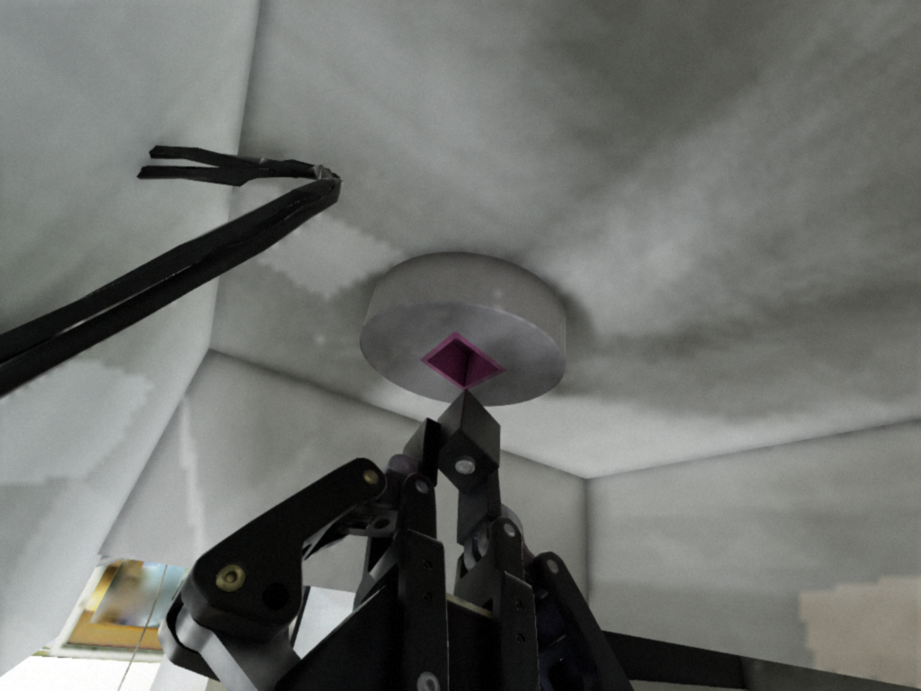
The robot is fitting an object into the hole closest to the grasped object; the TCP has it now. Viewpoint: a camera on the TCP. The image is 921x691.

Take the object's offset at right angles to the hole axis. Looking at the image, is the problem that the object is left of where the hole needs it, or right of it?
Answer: It's right of it.
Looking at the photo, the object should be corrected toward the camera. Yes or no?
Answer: Yes
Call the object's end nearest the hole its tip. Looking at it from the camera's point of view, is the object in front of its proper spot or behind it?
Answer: behind
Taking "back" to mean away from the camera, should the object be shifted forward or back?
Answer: forward
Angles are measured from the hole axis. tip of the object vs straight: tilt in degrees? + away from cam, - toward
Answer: +26.0°
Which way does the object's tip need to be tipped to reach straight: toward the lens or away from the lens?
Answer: Toward the lens, by 26.0°.
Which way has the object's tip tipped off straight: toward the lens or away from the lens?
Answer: Away from the lens, by 26.0°.
